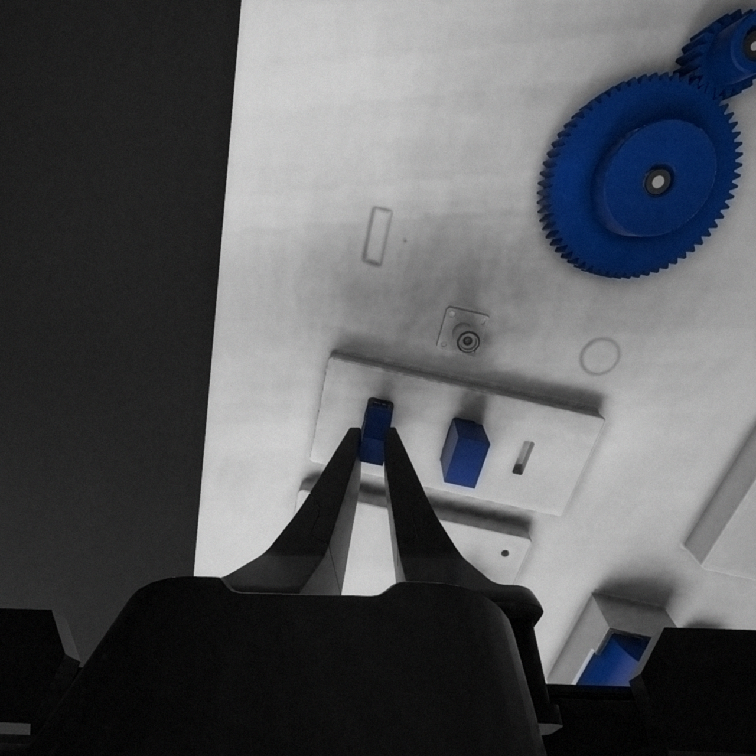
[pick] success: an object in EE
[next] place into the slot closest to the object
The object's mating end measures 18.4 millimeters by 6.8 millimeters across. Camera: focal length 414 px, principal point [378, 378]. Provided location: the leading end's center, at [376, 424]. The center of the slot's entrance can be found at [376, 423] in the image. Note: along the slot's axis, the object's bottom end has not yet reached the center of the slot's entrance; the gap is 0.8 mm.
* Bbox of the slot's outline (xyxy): [362, 401, 389, 445]
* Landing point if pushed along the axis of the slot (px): [376, 423]

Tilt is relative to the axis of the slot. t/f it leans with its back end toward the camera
true

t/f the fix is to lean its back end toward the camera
false

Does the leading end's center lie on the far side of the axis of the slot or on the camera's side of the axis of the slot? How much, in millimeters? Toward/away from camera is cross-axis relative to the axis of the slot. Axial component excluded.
0.3 mm to the camera's side

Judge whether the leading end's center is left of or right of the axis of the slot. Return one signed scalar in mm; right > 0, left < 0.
0.2

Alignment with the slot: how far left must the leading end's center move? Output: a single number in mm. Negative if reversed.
0.2

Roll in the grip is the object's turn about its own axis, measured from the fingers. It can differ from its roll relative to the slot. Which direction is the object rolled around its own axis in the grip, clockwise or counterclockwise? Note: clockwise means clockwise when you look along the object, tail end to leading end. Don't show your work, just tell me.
Clockwise

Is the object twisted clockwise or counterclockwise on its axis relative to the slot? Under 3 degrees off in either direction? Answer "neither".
neither

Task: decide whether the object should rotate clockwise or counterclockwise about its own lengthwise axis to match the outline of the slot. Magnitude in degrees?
2 degrees clockwise
